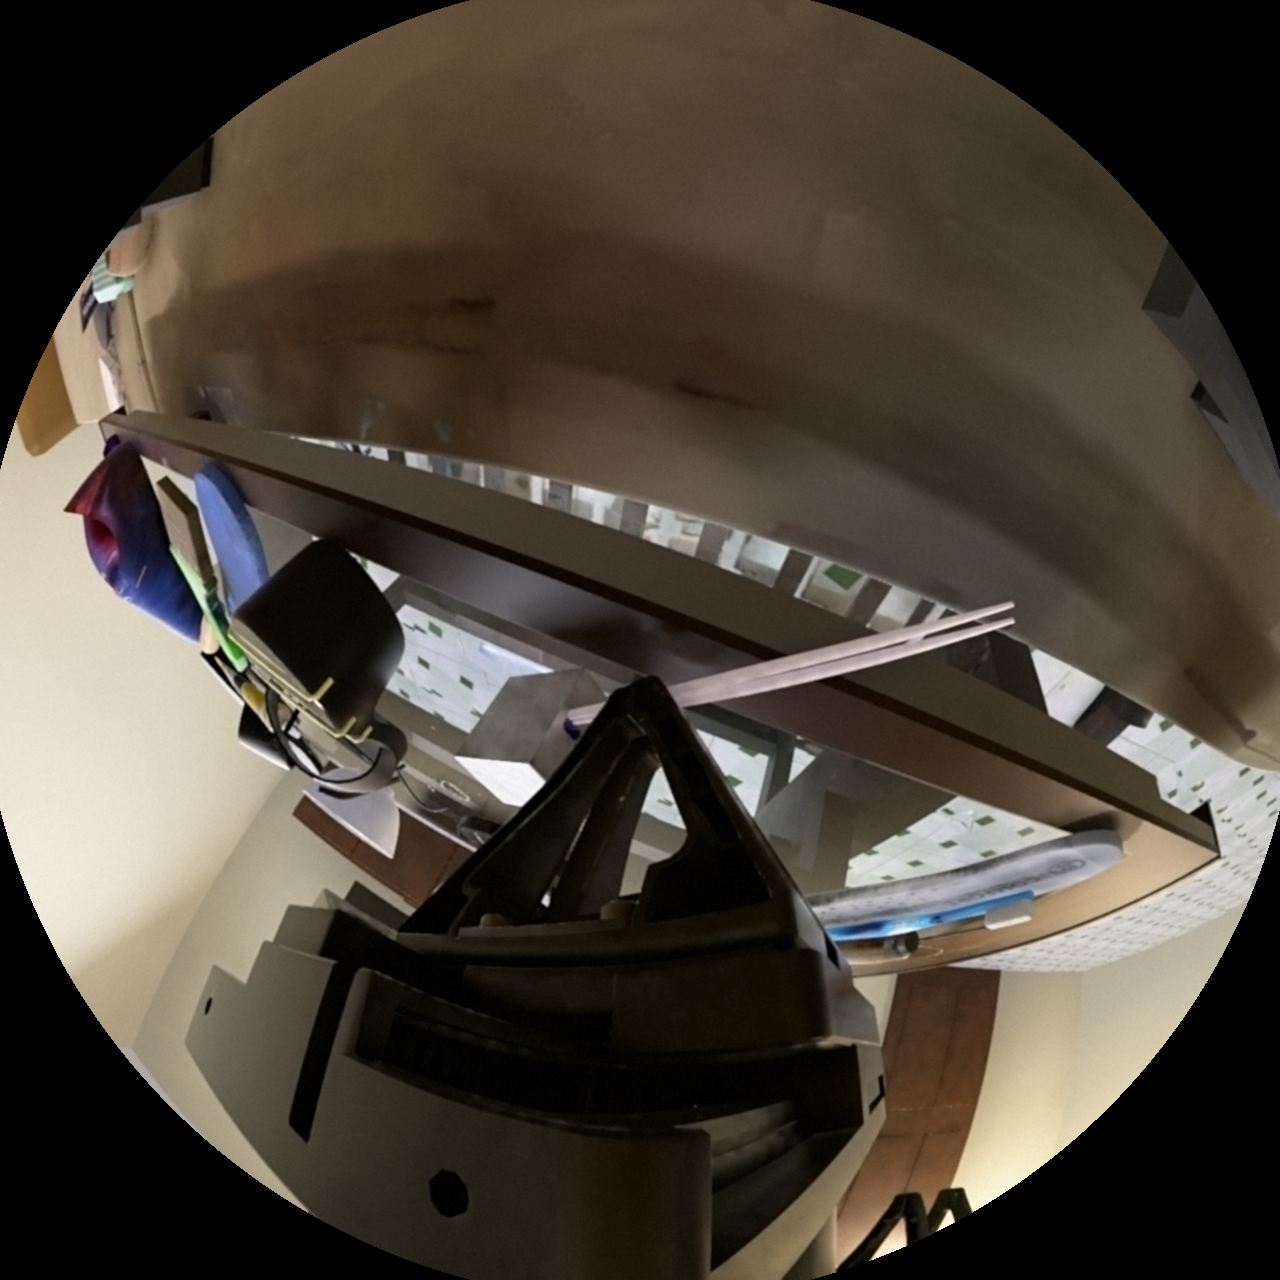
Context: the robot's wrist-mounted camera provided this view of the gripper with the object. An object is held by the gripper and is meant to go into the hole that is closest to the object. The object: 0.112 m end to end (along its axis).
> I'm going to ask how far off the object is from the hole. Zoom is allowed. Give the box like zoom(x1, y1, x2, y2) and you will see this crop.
zoom(520, 660, 620, 760)
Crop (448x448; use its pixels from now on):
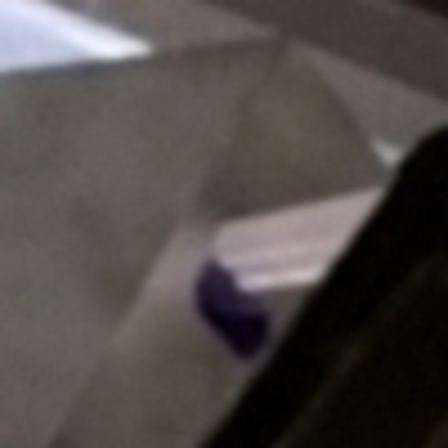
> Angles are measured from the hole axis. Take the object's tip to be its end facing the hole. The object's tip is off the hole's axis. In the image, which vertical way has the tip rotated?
Down
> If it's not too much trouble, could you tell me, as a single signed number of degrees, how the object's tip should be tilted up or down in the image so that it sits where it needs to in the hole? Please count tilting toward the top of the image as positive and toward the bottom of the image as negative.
+7°
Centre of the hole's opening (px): (234, 312)
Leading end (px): (240, 257)
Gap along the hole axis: 0.8 mm
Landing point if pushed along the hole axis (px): (230, 258)
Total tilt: 8°
